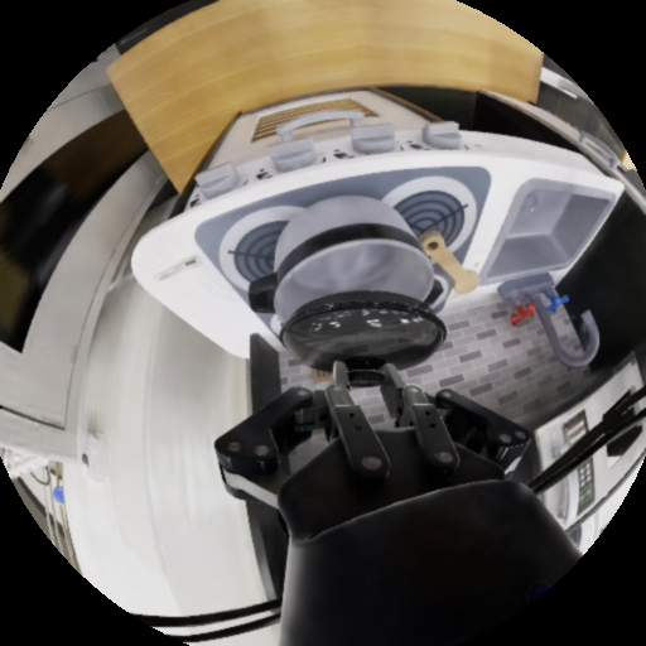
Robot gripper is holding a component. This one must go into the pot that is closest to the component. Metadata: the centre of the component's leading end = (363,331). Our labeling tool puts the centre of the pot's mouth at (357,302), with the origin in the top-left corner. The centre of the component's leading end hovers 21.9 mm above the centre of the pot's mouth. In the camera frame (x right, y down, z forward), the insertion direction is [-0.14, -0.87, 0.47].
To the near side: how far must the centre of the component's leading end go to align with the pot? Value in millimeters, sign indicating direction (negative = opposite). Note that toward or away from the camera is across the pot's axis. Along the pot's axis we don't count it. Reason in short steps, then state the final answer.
Leading end at (363,331), pot at (357,302)
Gap along the axis ≈ 21.9 mm
Pushed straight in, it lands at (356,306)
Its miss has a component of 4.3 px to the far side
Scale that way ≈ 0.66 px/mm
Offset = 4.3 / 0.66 = 6.5 mm
Final answer: +6.5

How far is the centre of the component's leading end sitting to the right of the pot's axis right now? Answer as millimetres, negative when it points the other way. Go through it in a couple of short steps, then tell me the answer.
Leading end at (363,331), pot at (357,302)
Gap along the axis ≈ 21.9 mm
Pushed straight in, it lands at (356,306)
Its miss has a component of 1.7 px left
Scale that way ≈ 1.3 px/mm
Offset = 1.7 / 1.3 = 1.3 mm
Final answer: -1.3
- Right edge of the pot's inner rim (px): (430,284)
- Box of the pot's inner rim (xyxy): [279, 244, 430, 336]
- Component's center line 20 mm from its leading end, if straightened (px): (369,356)
